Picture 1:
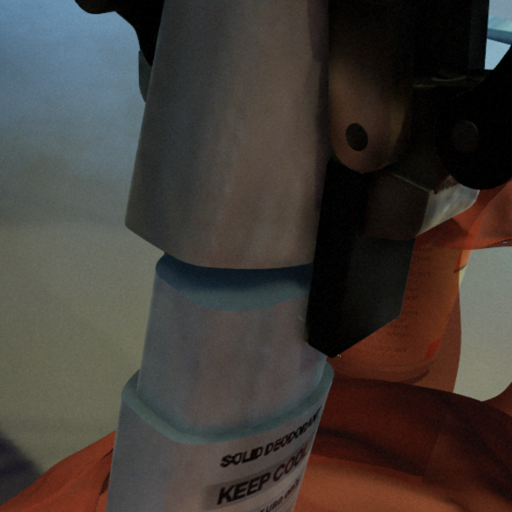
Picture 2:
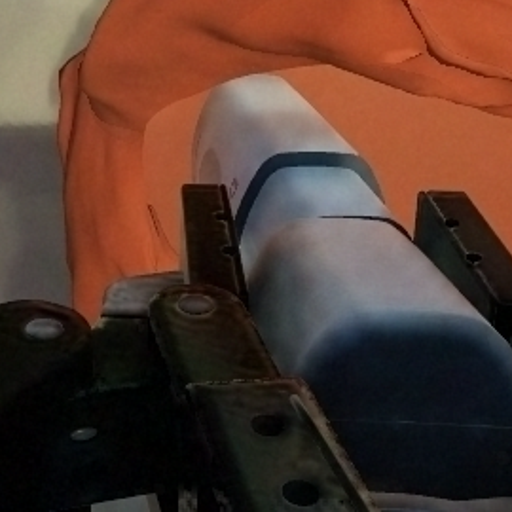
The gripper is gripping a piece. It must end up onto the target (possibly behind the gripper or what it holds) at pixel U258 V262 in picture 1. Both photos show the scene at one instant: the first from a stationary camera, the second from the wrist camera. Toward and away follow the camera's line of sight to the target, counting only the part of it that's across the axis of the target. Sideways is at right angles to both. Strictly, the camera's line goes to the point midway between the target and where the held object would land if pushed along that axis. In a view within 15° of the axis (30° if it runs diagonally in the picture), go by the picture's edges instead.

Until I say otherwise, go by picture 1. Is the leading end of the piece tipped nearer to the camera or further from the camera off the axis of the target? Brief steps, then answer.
Leading end at [245, 228]
30 mm back along its center line: [284, 63]
If it were straight, that would be at [278, 66]
The difference has a component of 5.7 px further from the camera
At about 1.79 px/mm, that's 5.7 / 1.79 = 3.2 mm
Its rear end leans asin(3.2 / 30) = 6° that way, so its leading end points nearer to the camera
So: nearer

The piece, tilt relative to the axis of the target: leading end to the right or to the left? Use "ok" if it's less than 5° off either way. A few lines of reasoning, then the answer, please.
Leading end at [245, 228]
30 mm back along its center line: [284, 63]
If it were straight, that would be at [278, 66]
The difference has a component of 5.4 px to the right
At about 6.12 px/mm, that's 5.4 / 6.12 = 0.9 mm
Its rear end leans asin(0.9 / 30) = 2° that way, so its leading end points to the left
So: ok

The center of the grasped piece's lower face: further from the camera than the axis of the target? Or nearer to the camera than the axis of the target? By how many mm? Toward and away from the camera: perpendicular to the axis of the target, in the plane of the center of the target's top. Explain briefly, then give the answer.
Picture 1: leading end at [245, 228], target at [258, 262]
Picture 2: leading end at [330, 364], target at [344, 338]
Let g be the gap along the axis, d the offset away from picture 1's camera, and s the offset to the right in picture 1
s ≈ -3.5 mm
In picture 1 it looks 5.3 mm out along the axis: 0.88 g + 0.47 d + 0.01 s = 5.3
In picture 2 it looks 2.5 mm out along the axis: 0.48 g - 0.87 d - 0.14 s = 2.5
Solving: g = 5.6 mm, d = 0.8 mm
So: 0.8 mm further

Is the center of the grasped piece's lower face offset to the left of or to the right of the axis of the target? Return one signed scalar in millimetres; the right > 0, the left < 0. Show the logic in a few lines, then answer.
Leading end at [245, 228], target at [258, 262]
Gap along the axis ≈ 5.6 mm
Pushed straight on, it lands at [240, 256]
Its miss has a component of 19.3 px to the left
Scale that way ≈ 5.52 px/mm
Offset = 19.3 / 5.52 = 3.5 mm
So: -3.5
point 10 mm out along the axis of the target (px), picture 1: [269, 213]
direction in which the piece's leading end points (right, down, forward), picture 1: [-0.26, 0.87, 0.42]
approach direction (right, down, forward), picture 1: [-0.23, 0.82, 0.52]
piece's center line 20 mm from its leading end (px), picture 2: [359, 422]
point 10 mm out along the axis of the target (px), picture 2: [360, 369]
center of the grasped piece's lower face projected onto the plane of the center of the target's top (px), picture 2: [322, 347]

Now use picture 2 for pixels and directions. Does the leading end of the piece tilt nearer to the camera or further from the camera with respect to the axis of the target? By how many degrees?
6° further

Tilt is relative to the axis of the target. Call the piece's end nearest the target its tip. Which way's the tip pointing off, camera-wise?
Away from the camera.
